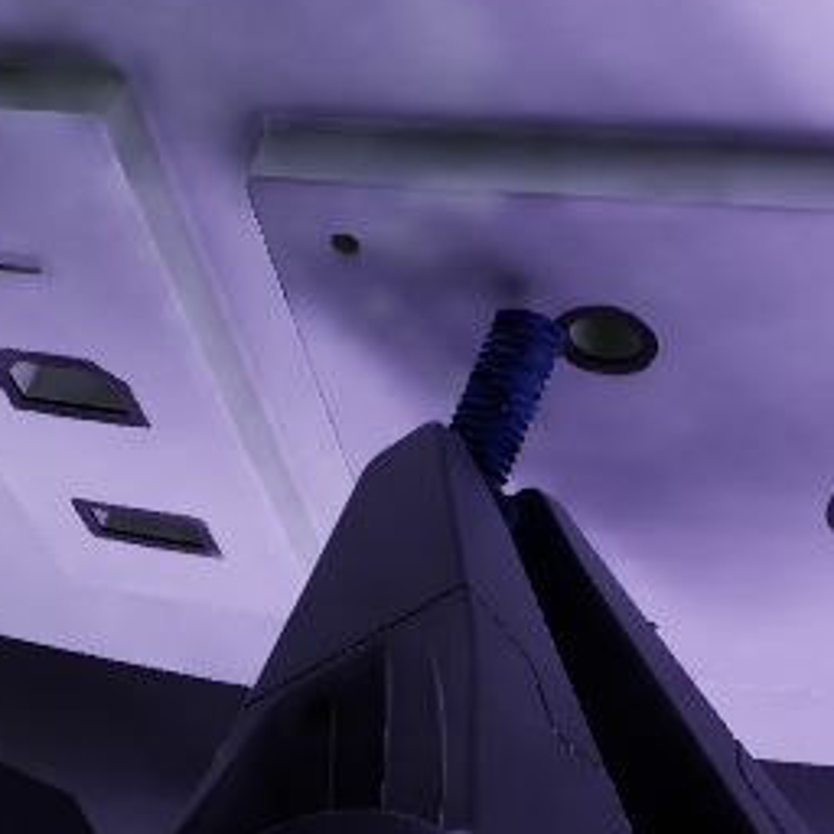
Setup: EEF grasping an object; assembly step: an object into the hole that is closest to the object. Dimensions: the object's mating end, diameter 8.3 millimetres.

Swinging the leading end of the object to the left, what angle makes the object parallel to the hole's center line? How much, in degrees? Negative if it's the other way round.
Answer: +7
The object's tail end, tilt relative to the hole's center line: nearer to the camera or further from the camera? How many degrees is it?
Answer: Further, 16°
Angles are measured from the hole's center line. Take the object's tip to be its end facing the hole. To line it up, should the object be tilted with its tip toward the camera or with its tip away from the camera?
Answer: Tilt it 16° with its tip away from the camera.
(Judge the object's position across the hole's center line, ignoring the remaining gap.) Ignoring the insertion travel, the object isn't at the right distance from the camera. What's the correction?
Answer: Move it farther from the camera.
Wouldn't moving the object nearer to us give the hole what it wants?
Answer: No
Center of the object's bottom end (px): [531, 324]
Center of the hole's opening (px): [604, 341]
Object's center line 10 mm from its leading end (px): [498, 404]
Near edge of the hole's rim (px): [610, 318]
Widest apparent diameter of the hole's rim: 75 px
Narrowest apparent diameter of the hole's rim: 46 px
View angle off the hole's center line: 52°
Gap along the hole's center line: 4.6 mm
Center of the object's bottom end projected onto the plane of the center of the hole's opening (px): [539, 293]
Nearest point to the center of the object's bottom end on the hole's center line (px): [597, 372]
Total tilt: 18°
